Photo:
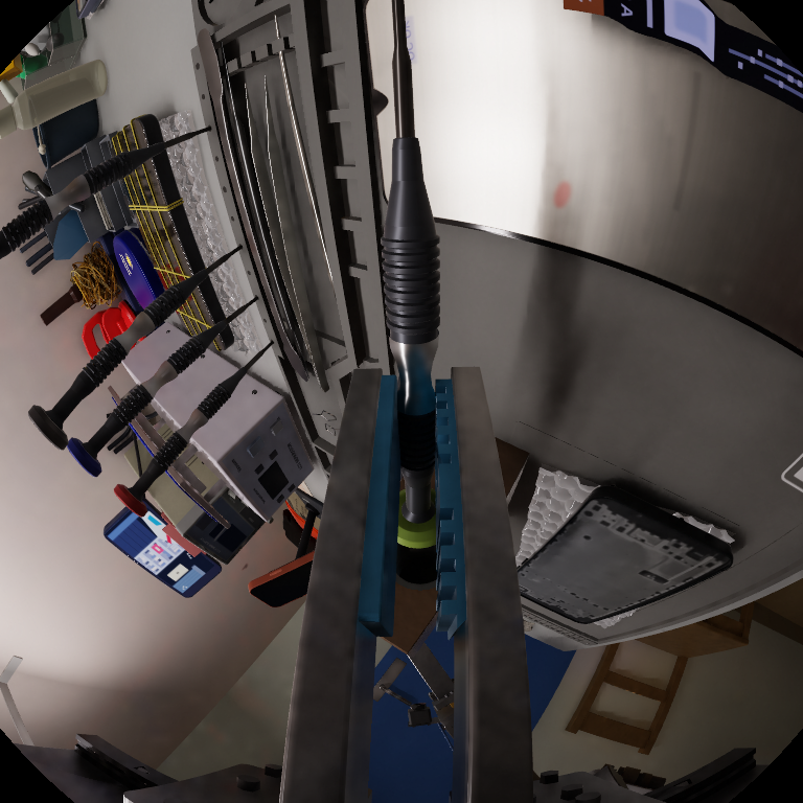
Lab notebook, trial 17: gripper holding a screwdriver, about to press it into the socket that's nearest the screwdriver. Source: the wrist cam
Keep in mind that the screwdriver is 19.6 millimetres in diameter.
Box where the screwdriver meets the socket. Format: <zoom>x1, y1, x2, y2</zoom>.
<zoom>280, 270, 700, 690</zoom>
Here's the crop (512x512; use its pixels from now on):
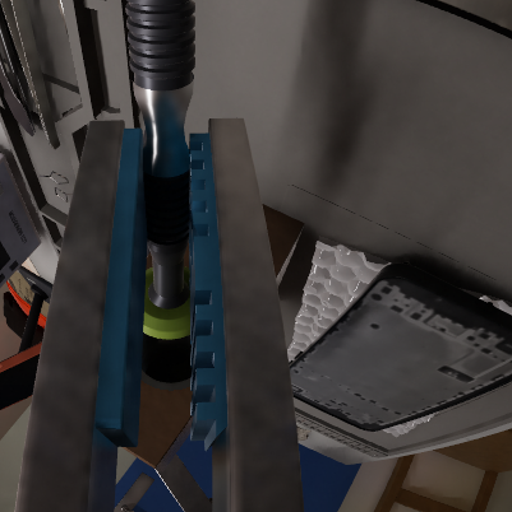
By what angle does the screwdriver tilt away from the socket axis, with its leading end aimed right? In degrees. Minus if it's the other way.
-1
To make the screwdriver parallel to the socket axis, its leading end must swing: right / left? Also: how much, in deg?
Right, 1 deg
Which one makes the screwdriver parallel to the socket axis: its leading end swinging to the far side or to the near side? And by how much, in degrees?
Far side, 11 deg
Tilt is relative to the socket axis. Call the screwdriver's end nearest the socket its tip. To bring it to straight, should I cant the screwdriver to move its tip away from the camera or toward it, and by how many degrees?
Tip away from the camera, 11°
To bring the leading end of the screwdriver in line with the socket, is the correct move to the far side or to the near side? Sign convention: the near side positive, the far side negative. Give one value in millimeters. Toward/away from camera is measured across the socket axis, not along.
3.6
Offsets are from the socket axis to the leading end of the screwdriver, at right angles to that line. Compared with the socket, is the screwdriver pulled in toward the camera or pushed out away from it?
Pushed out
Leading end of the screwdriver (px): (169, 306)
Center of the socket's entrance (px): (171, 348)
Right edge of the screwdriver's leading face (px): (210, 303)
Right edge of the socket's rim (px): (207, 345)
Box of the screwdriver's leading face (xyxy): [127, 274, 210, 341]
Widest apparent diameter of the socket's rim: 74 px
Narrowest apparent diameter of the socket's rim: 67 px
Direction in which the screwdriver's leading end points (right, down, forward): [0.05, 0.80, 0.60]
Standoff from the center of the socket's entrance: 23.0 mm
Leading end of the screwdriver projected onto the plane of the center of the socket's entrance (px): (170, 336)
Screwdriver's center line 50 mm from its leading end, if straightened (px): (160, 168)
